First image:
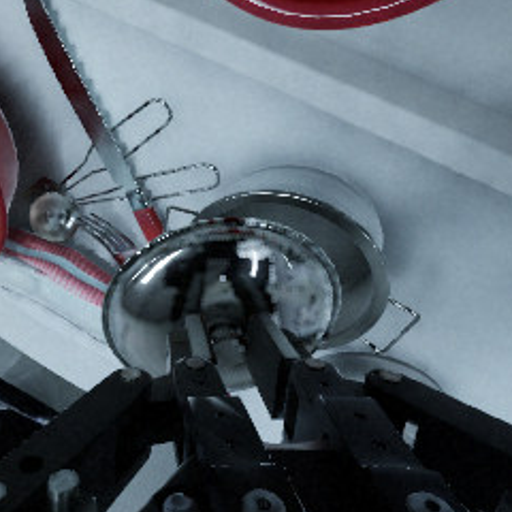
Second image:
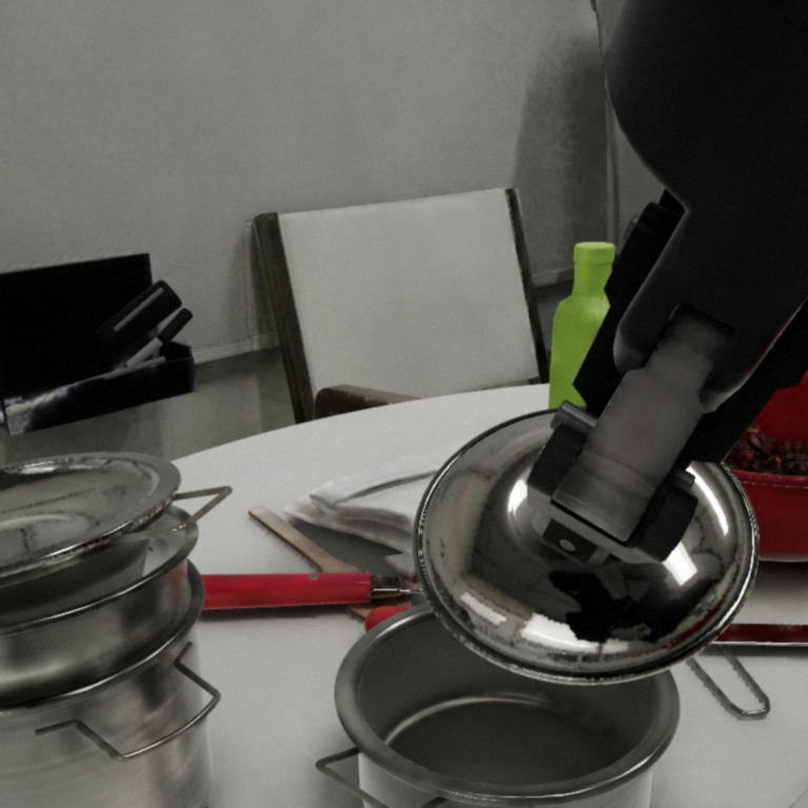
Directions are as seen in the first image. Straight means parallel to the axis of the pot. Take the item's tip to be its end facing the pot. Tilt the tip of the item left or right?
Right
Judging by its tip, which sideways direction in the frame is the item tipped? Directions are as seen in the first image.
Left
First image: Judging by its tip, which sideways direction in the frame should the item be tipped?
Right
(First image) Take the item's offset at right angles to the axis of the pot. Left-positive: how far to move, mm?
-15.7 mm
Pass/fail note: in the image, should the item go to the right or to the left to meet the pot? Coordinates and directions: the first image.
To the right
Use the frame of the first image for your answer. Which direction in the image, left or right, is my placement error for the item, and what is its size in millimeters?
Left, 15.7 mm
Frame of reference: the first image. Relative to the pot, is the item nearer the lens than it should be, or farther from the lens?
Nearer
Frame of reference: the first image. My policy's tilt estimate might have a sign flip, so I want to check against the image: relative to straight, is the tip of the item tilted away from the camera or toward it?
The tip is tilted away from the camera.
